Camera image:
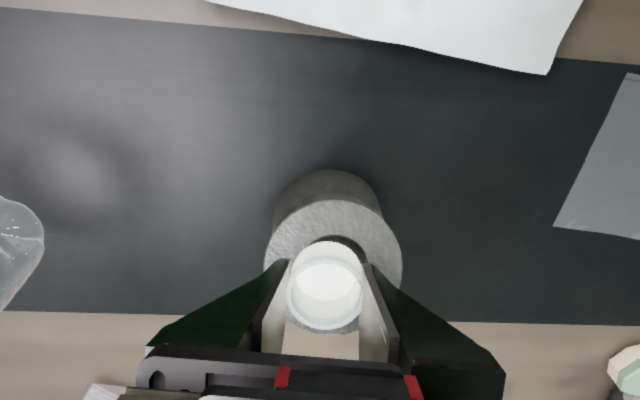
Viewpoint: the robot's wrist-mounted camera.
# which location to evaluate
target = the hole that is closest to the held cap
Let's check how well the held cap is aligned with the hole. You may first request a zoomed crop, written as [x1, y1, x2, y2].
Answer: [230, 210, 380, 360]
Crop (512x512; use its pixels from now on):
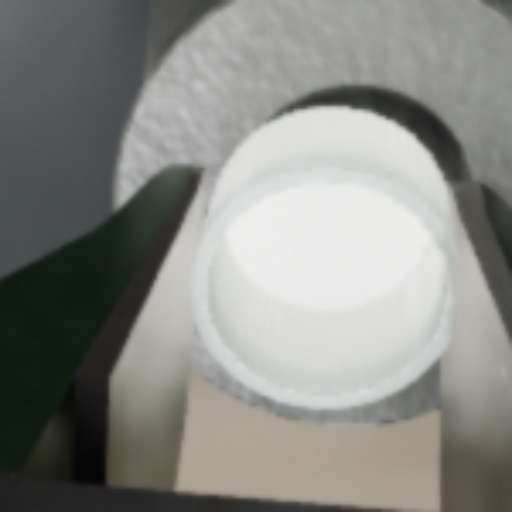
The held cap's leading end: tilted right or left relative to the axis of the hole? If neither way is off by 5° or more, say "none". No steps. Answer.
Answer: none
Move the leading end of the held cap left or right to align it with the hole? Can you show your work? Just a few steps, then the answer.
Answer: Leading end at (330, 210), hole at (352, 202)
Gap along the axis ≈ 3.5 mm
Pushed straight in, it lands at (329, 202)
Its miss has a component of 22.2 px left
Scale that way ≈ 7.36 px/mm
Offset = 22.2 / 7.36 = 3.0 mm
Final answer: right
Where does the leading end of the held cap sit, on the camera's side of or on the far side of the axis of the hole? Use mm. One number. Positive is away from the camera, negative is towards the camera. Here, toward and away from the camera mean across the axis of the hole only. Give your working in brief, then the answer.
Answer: Leading end at (330, 210), hole at (352, 202)
Gap along the axis ≈ 3.5 mm
Pushed straight in, it lands at (329, 202)
Its miss has a component of 2.5 px towards the camera
Scale that way ≈ 7.12 px/mm
Offset = 2.5 / 7.12 = 0.4 mm
Final answer: -0.4
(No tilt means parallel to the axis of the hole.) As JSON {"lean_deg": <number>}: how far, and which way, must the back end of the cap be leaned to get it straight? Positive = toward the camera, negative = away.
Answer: {"lean_deg": 8}
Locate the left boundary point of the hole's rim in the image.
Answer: (230, 215)
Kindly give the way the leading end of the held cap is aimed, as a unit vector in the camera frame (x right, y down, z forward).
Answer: [0.03, -0.27, 0.96]
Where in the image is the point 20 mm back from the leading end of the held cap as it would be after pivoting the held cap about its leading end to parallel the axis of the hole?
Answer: (334, 263)
